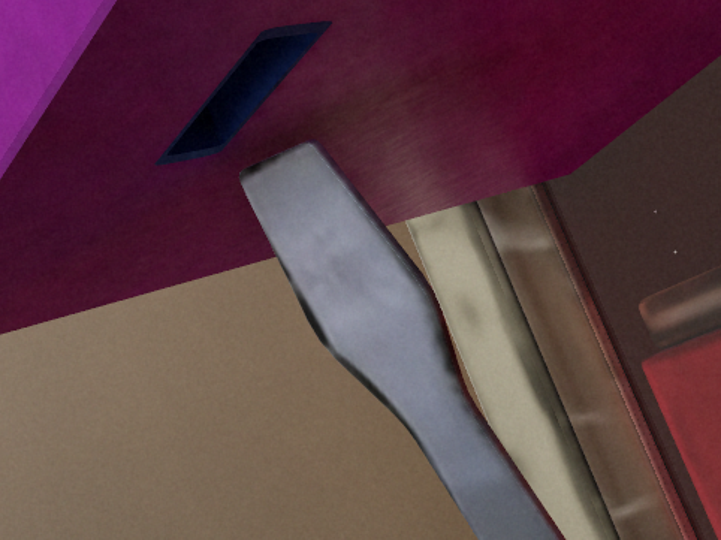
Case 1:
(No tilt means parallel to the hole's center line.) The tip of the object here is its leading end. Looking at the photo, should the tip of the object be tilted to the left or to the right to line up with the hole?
To the right.
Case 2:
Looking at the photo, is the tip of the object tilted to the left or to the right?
To the left.
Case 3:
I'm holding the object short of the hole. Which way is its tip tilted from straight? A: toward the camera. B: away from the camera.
A
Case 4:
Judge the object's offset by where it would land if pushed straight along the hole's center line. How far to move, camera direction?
10 mm toward the camera.
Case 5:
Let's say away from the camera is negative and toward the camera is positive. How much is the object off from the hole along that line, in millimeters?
-10 mm
